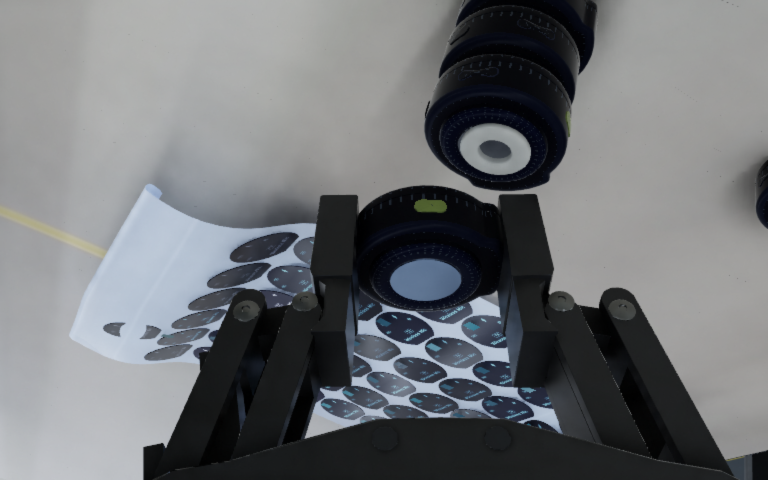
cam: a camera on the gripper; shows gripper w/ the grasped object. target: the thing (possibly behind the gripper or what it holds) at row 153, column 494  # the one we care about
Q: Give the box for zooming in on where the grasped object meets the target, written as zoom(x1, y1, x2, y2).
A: zoom(330, 80, 600, 350)
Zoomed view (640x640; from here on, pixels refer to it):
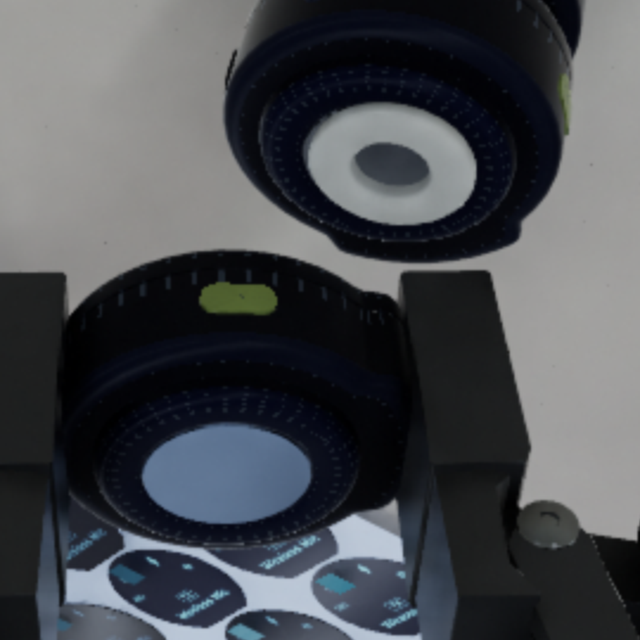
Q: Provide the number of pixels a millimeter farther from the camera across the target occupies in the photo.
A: 7.9
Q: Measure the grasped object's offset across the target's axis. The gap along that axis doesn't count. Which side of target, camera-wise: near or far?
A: Far.
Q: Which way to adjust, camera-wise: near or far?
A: Near.
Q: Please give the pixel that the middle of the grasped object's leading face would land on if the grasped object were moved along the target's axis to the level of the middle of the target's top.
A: (268, 234)
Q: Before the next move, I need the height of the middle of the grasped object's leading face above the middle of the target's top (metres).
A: 0.014
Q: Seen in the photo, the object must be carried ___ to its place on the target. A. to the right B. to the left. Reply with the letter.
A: A
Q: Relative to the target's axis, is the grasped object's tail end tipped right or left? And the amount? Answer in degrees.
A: 14° right
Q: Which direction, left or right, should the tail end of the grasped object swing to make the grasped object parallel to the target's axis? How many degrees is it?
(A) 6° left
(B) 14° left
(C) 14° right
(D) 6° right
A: B
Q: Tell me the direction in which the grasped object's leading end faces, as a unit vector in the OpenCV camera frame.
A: [0.01, -0.78, 0.62]
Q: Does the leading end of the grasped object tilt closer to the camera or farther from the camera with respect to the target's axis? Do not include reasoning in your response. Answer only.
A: farther
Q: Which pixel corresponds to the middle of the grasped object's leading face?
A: (233, 361)
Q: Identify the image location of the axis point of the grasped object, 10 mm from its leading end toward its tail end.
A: (237, 455)
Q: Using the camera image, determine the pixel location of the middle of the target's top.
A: (390, 173)
